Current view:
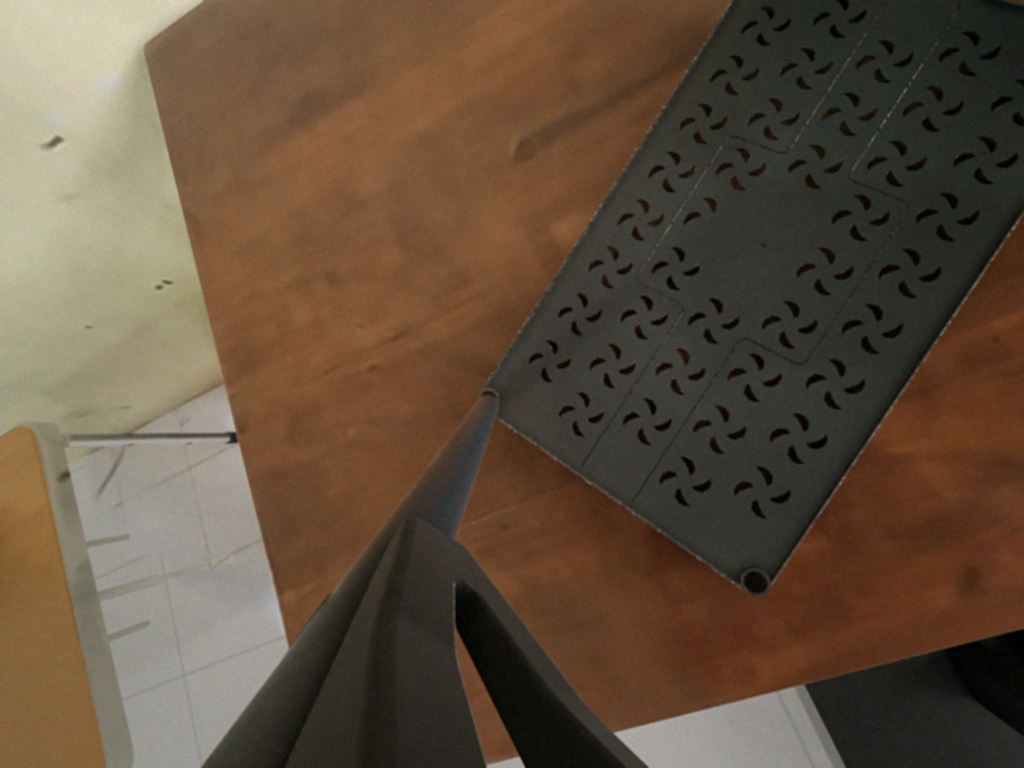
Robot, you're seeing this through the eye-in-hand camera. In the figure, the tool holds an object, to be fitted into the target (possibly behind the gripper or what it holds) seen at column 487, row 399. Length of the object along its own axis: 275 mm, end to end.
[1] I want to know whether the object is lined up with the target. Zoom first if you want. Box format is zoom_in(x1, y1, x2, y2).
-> zoom_in(440, 360, 540, 460)
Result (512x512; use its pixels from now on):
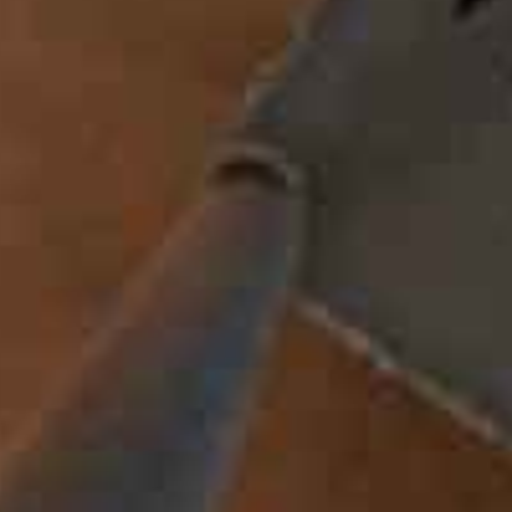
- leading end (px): (250, 223)
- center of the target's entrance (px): (243, 200)
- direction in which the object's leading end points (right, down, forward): [0.02, -0.09, 1.00]
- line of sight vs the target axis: 18.9 degrees
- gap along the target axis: 8.0 mm
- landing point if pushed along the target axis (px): (267, 228)
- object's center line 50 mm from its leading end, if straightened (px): (120, 187)

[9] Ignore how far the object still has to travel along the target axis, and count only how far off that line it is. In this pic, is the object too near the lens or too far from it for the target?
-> Too near

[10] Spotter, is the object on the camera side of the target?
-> Yes

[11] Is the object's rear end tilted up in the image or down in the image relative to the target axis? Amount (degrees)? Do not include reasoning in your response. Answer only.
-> down, 8.7 degrees

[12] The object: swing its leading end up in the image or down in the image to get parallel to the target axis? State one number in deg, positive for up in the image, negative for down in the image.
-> -8.7

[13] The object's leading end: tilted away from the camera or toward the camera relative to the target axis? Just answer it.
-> away

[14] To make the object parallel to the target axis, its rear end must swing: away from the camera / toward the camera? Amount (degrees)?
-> away, 16.7 degrees
